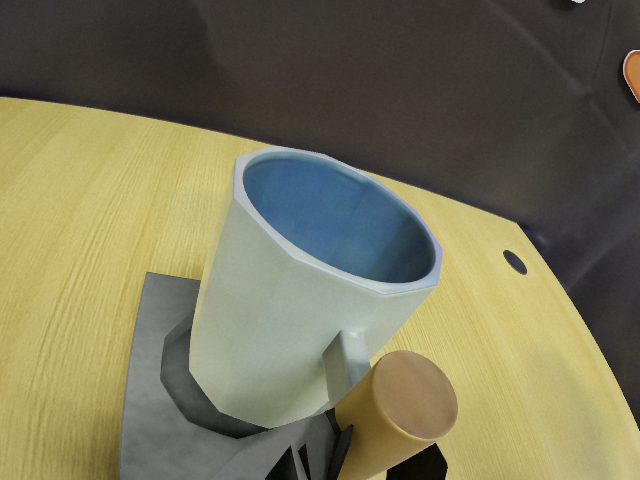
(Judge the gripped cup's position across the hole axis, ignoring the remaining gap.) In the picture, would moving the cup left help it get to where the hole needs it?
Yes
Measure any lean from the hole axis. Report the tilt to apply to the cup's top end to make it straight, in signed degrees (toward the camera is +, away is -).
+4°
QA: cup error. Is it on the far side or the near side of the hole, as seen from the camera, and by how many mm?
Far side, 4.2 mm
